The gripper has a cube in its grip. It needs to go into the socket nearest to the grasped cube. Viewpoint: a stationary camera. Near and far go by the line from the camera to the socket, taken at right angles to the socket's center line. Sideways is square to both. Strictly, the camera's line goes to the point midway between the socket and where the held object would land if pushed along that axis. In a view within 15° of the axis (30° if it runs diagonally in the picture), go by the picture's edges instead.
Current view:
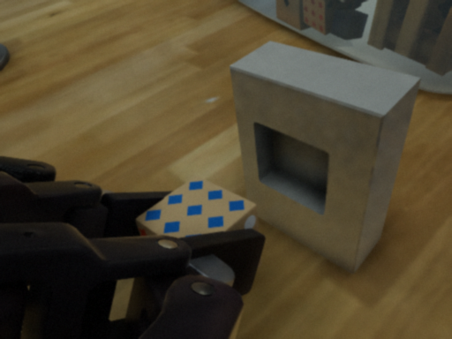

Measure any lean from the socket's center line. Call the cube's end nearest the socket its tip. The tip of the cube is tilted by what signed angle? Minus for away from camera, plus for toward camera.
-4.9°
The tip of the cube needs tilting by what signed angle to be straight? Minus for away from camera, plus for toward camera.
+4.9°
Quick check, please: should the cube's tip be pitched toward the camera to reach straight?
Yes
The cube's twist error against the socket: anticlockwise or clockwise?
The twist error is anticlockwise.
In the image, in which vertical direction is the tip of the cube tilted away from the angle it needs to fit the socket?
Down
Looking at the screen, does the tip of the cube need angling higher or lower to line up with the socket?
Higher
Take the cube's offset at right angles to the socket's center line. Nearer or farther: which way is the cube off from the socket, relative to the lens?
Farther
